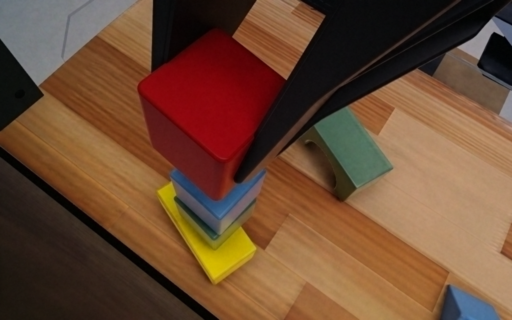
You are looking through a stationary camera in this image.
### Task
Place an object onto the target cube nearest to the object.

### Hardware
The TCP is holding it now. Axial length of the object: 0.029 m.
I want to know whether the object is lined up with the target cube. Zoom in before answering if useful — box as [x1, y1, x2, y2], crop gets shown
[70, 30, 350, 310]
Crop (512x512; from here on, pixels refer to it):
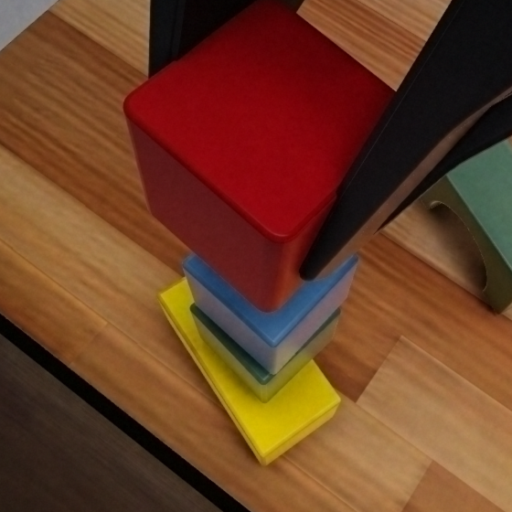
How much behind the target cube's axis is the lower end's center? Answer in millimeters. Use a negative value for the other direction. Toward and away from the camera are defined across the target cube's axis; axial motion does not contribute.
-4.4
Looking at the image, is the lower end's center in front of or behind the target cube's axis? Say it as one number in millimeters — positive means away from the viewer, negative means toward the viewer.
-4.4
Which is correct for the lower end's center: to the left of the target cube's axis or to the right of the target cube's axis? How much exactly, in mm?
Left, 1.3 mm
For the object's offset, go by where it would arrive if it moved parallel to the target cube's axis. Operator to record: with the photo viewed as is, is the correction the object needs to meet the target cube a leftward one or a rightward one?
Rightward
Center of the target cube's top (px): (271, 259)
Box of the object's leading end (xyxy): [139, 106, 379, 321]
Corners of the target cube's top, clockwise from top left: (178, 263), (268, 180), (361, 256), (274, 348)
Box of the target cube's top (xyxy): [178, 180, 361, 348]
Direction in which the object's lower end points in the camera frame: [-0.16, 0.41, 0.90]
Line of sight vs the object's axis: 27.0°
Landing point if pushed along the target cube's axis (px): (266, 278)
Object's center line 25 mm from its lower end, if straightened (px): (261, 125)
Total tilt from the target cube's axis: 3.7°
